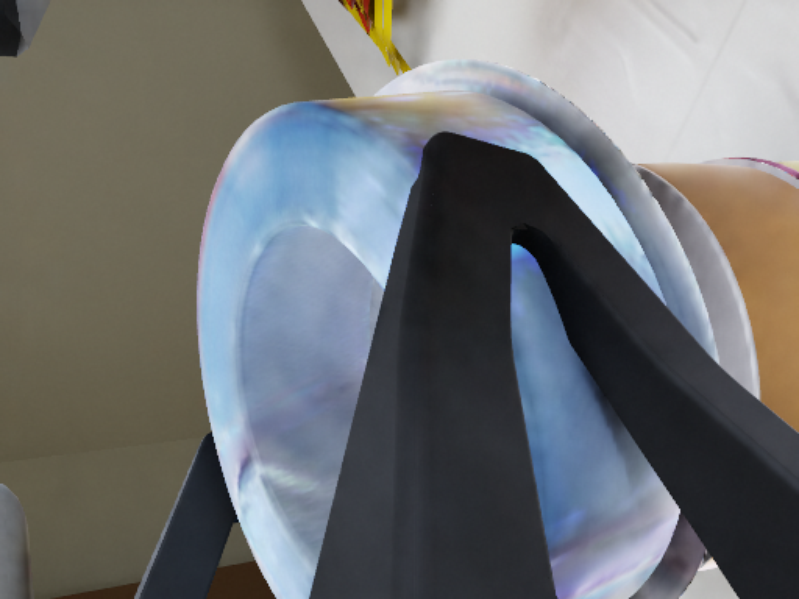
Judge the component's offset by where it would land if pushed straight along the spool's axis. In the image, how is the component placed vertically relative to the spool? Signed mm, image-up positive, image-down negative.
+3.8 mm

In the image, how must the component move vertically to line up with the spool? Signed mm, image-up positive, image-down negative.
-3.8 mm

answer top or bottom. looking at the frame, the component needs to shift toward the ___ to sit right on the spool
bottom

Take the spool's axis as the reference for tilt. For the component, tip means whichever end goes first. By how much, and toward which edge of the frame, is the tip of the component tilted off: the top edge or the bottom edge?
8° toward the top edge

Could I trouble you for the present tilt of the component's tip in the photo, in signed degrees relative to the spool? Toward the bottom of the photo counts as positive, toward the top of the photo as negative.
-8°

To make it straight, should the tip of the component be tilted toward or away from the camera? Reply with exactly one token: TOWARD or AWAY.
TOWARD

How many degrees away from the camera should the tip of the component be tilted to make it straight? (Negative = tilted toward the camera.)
-14°

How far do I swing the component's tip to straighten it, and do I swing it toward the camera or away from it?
14°, toward the camera
